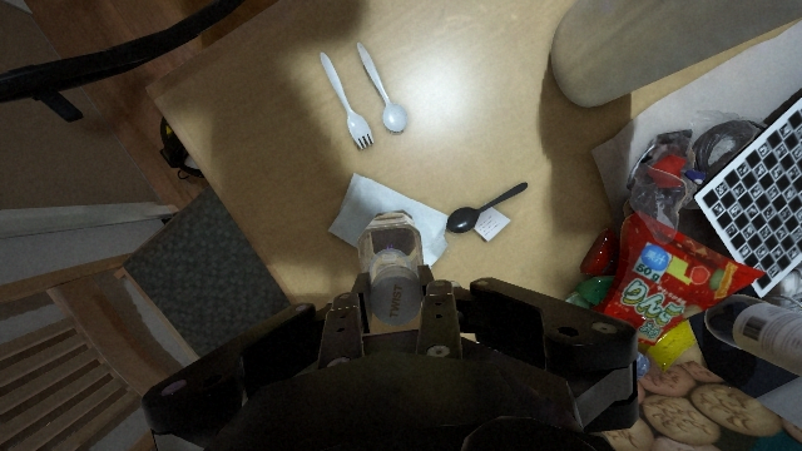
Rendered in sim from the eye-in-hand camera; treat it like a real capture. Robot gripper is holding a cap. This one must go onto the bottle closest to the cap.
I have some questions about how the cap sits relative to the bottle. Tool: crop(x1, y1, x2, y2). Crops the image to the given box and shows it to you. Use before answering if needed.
crop(340, 240, 470, 370)
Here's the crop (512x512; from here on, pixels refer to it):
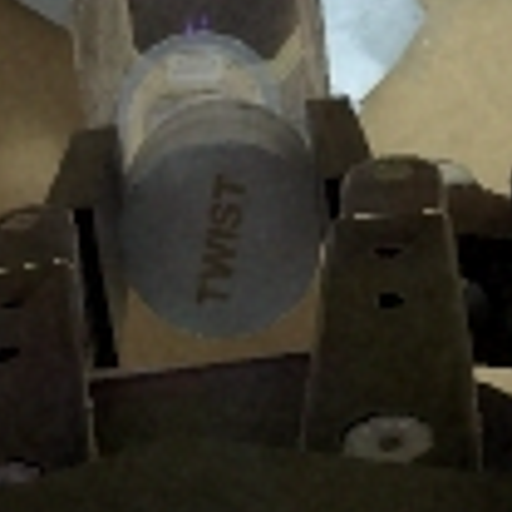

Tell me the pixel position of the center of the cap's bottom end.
(223,195)

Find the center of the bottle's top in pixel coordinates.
(195,147)

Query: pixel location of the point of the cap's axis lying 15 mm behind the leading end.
(223,226)

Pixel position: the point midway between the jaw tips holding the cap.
(218,170)

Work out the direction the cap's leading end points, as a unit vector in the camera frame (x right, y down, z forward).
[-0.01, -0.07, 1.00]

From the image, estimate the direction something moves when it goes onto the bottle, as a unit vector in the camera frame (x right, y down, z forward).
[-0.02, -0.14, 0.99]

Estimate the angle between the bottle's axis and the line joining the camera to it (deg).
19

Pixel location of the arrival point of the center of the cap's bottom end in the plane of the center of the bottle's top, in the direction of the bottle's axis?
(223,158)

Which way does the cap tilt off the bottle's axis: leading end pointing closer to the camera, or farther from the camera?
farther

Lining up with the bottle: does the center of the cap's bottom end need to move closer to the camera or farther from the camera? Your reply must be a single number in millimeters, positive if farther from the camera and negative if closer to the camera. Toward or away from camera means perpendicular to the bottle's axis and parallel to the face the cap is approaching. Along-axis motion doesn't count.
-1.7

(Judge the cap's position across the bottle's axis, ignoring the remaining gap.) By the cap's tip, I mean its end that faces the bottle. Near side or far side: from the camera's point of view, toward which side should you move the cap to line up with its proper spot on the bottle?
Near side

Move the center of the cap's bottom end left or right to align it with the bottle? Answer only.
left

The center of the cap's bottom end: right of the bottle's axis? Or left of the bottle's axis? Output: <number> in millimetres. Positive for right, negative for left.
5.1

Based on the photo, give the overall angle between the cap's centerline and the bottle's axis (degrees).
4
